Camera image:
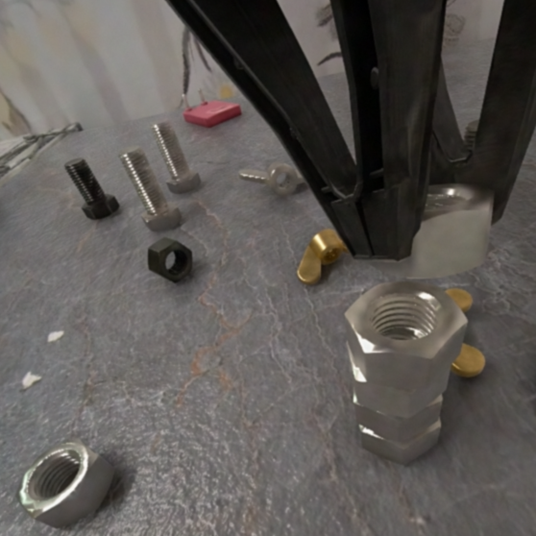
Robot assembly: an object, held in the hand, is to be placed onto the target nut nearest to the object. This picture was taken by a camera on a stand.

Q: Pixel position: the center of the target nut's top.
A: [403, 312]
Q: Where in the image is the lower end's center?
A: [427, 257]
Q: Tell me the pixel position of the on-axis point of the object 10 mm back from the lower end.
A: [428, 212]
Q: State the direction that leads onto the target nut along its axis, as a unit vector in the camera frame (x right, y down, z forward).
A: [0.18, 0.66, 0.73]
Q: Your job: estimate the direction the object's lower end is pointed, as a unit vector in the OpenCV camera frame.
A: [0.18, 0.81, 0.56]
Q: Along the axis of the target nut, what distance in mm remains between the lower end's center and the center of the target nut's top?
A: 6.1 mm
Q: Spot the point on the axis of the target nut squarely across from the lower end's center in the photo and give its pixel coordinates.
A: [404, 290]
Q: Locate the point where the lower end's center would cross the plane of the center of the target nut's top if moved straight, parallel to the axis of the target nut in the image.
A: [425, 279]
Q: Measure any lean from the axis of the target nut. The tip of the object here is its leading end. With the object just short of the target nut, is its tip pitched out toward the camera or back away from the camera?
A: Out toward the camera
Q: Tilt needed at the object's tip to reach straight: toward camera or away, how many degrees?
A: Away, 13°
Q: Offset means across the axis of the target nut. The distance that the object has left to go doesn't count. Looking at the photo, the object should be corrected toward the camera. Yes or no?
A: Yes
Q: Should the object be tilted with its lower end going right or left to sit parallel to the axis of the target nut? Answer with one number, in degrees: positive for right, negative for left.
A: -4
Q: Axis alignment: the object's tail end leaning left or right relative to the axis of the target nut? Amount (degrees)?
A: left, 4 degrees
